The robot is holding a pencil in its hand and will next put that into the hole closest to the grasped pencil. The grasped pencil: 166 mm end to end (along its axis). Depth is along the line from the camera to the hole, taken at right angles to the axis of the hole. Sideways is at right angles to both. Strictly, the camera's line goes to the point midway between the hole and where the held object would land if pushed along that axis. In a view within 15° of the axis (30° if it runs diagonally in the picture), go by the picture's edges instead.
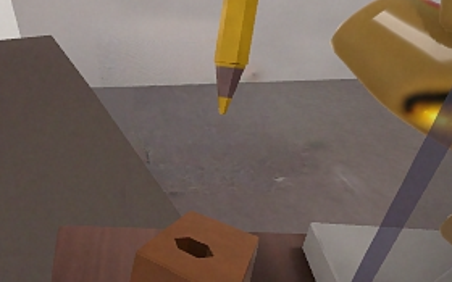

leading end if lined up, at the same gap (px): (222, 113)

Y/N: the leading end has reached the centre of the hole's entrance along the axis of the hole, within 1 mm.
no

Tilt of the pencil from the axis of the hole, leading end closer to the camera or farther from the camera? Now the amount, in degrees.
6° farther
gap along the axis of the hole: 31.1 mm
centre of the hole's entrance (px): (193, 247)
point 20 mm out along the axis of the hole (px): (211, 161)

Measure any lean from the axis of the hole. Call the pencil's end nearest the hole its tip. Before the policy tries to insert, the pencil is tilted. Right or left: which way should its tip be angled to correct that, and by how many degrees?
Left, 3 degrees

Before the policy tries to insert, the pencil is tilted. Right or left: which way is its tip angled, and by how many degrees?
Right, 3 degrees
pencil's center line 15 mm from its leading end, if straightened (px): (235, 51)
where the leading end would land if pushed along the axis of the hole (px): (194, 241)
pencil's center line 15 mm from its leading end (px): (232, 50)

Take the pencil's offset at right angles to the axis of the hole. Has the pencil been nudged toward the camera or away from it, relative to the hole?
Away from it

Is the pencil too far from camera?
Yes
